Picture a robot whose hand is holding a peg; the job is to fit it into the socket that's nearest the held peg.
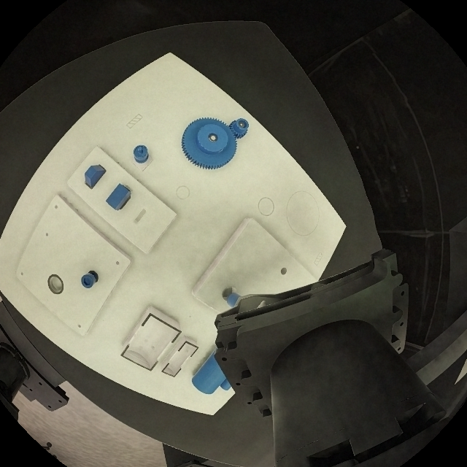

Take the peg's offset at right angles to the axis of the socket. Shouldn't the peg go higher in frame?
Yes

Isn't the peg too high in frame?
No

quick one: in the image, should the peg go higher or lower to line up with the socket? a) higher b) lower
a
